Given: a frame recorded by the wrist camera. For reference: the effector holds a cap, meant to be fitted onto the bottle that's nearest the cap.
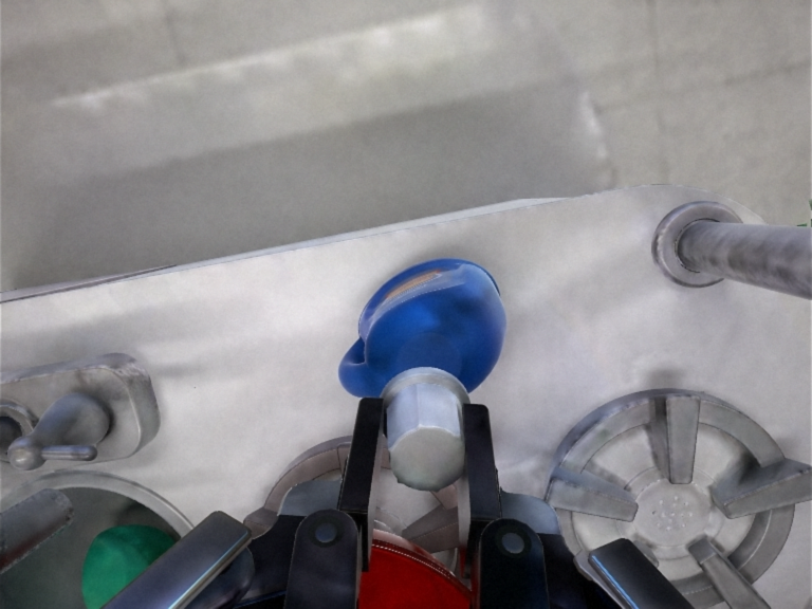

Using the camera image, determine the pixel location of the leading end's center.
[424, 407]
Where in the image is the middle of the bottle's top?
[427, 364]
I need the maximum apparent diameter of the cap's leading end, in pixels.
92 px
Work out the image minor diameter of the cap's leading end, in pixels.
79 px
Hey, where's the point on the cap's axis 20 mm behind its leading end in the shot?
[427, 450]
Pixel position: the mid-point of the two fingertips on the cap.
[422, 426]
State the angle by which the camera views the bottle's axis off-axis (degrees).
17 degrees
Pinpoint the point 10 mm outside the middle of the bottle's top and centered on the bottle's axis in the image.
[427, 373]
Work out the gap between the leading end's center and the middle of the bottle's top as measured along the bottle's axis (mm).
35 mm
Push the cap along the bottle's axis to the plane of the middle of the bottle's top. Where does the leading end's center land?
[427, 368]
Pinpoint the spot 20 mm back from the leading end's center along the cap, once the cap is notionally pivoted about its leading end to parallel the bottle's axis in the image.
[421, 438]
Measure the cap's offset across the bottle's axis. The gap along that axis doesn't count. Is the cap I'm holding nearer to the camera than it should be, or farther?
It's farther than it should be.
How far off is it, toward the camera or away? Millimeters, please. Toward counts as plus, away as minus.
-2 mm
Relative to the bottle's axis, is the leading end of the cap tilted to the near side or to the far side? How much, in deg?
Near side, 10 degrees
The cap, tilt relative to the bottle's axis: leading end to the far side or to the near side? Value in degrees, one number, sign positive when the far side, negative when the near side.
-10
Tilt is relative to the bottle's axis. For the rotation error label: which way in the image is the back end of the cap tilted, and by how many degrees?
Right, 6°
